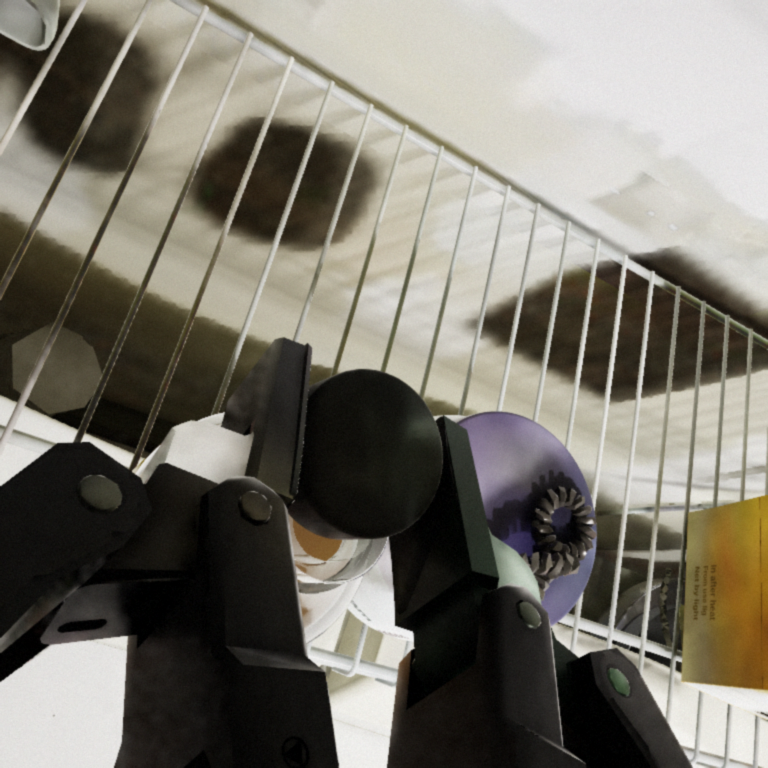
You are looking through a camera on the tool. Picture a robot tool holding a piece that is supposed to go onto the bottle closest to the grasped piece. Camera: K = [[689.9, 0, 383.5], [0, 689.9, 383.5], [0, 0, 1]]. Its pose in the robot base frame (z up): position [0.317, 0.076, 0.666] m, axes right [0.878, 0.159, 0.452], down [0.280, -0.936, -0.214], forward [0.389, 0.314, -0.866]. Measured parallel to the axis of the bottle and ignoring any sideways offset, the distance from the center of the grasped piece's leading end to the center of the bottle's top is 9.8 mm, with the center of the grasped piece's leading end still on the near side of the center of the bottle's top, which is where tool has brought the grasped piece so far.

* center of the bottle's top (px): (338, 520)
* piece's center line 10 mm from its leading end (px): (368, 452)
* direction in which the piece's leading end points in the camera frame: [-0.50, 0.19, 0.85]
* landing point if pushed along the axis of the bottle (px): (323, 464)
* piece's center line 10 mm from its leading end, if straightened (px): (365, 451)
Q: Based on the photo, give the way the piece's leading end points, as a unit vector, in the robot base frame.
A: [-0.06, 0.01, -1.00]
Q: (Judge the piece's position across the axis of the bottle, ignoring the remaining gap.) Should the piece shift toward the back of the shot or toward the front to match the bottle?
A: Toward the back
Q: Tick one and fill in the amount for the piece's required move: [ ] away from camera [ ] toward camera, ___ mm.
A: Away from camera, 1 mm
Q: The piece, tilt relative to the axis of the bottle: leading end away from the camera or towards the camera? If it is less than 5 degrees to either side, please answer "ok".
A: ok
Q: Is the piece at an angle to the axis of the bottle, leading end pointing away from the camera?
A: no
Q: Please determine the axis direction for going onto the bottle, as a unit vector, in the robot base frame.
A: [0.00, 0.00, -1.00]
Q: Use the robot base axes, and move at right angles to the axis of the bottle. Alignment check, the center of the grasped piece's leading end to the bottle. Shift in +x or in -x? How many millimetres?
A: +x, 5 mm
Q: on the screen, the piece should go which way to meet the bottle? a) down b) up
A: a
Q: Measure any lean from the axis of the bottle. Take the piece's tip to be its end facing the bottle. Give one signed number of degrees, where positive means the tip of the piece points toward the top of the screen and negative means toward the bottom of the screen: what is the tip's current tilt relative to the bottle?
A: 2
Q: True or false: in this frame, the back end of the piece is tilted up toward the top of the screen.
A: False
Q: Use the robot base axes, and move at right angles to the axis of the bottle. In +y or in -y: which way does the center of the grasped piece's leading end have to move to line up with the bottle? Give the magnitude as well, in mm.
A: -y, 10 mm
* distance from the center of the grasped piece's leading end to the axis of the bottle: 12 mm
